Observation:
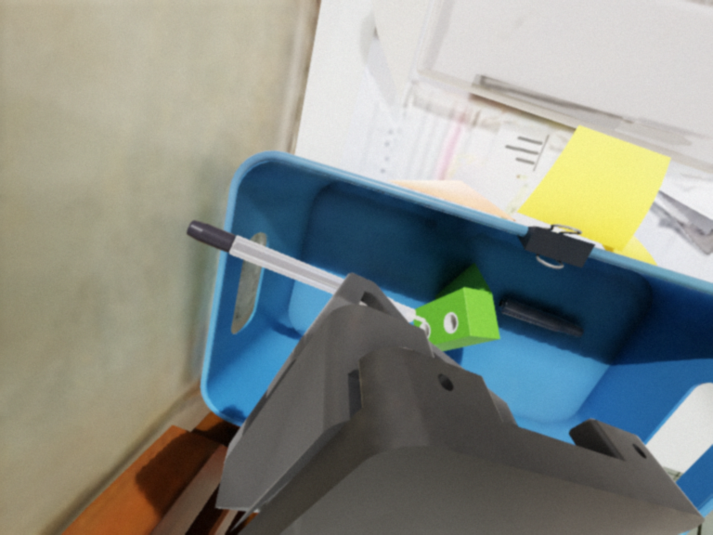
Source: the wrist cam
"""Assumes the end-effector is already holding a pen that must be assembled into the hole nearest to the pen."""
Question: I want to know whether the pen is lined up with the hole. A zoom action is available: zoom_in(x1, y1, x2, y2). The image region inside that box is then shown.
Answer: zoom_in(380, 280, 480, 380)
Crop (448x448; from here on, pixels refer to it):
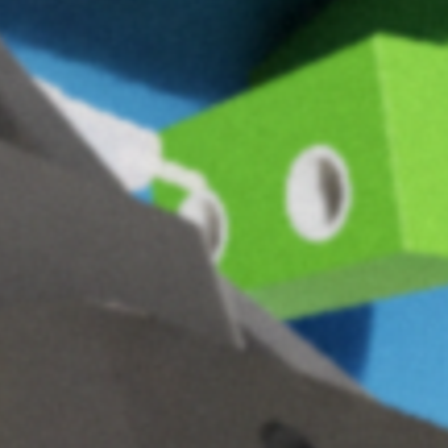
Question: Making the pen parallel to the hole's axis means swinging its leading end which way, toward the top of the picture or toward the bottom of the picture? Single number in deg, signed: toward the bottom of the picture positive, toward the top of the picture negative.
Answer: -12
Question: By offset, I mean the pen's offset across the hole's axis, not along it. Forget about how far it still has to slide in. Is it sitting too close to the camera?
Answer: Yes
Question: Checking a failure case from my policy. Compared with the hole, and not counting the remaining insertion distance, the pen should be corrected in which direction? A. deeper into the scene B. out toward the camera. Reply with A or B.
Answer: A
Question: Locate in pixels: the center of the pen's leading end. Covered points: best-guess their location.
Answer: [203, 185]
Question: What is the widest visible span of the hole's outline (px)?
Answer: 77
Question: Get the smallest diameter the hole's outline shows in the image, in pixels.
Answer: 51
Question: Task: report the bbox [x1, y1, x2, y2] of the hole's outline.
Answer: [291, 155, 343, 232]
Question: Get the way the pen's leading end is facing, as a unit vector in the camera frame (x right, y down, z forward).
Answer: [0.86, 0.37, 0.35]
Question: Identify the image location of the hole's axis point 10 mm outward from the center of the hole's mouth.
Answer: [249, 184]
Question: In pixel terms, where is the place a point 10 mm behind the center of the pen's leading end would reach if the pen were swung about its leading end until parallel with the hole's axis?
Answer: [129, 176]
